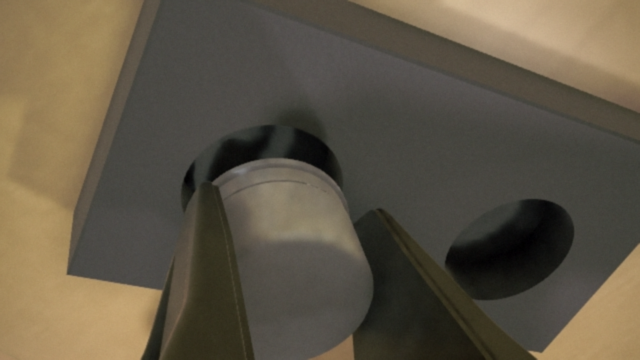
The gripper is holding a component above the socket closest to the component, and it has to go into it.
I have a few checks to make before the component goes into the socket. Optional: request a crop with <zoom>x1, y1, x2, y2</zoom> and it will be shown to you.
<zoom>90, 30, 420, 360</zoom>
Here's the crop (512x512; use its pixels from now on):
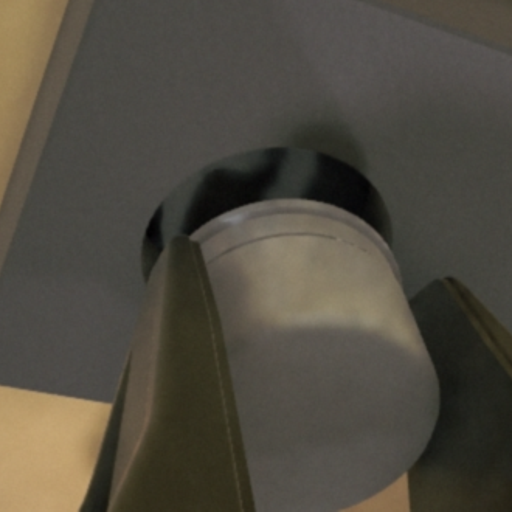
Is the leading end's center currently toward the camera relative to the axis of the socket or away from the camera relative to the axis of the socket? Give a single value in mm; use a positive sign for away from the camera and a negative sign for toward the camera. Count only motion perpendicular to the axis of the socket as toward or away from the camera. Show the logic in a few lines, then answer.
Leading end at (279,303), socket at (269,254)
Gap along the axis ≈ 6.1 mm
Pushed straight in, it lands at (272,273)
Its miss has a component of 19.7 px away from the camera
Scale that way ≈ 5.82 px/mm
Offset = 19.7 / 5.82 = 3.4 mm
=> 3.4
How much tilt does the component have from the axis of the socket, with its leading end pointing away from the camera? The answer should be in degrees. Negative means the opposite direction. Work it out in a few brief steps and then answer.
If it were straight, the component would be seen about 42° from end-on
It's seen about 38° from end-on
Its rear end leans 42 - 38 = 4° toward the camera, so its leading end points away from the camera
=> 4
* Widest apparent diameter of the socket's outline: 253 px
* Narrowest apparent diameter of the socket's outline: 197 px
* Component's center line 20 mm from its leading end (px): (302,407)
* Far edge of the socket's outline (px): (290,343)
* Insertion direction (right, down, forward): [-0.21, -0.60, 0.78]
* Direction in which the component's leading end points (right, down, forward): [-0.19, -0.54, 0.82]
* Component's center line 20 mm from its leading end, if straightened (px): (305,416)
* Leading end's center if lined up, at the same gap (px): (276,283)
